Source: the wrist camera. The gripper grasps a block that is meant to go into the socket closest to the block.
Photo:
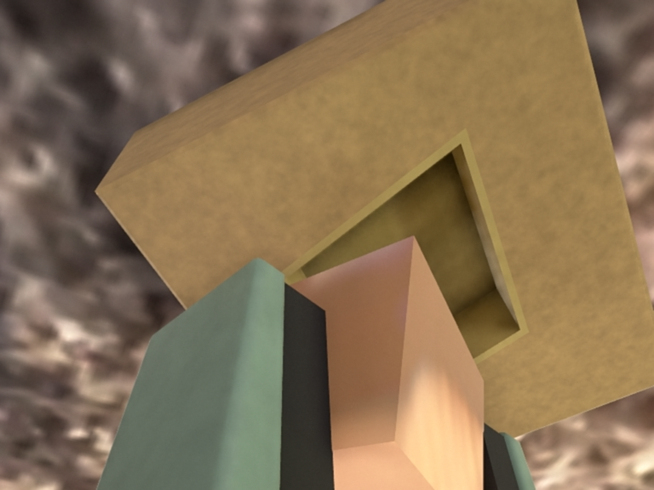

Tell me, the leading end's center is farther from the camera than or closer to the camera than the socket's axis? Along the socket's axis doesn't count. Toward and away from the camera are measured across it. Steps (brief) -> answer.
Leading end at (365, 343), socket at (411, 300)
Gap along the axis ≈ 14.0 mm
Pushed straight in, it lands at (355, 294)
Its miss has a component of 19.5 px closer to the camera
Scale that way ≈ 4.42 px/mm
Offset = 19.5 / 4.42 = 4.4 mm
=> closer

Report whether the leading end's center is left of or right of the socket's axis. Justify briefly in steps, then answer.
Leading end at (365, 343), socket at (411, 300)
Gap along the axis ≈ 14.0 mm
Pushed straight in, it lands at (355, 294)
Its miss has a component of 52.3 px left
Scale that way ≈ 5.44 px/mm
Offset = 52.3 / 5.44 = 9.6 mm
=> left

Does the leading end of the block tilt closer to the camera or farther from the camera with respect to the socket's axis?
closer

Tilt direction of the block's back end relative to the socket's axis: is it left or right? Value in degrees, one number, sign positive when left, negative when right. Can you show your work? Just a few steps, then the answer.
Leading end at (365, 343)
20 mm back along its center line: (347, 467)
If it were straight, that would be at (383, 439)
The difference has a component of 44.6 px left
At about 7.25 px/mm, that's 44.6 / 7.25 = 6.2 mm
Its back end leans asin(6.2 / 20) = 18° that way, so its leading end points right
=> 18
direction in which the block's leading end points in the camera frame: [0.16, -0.77, 0.61]
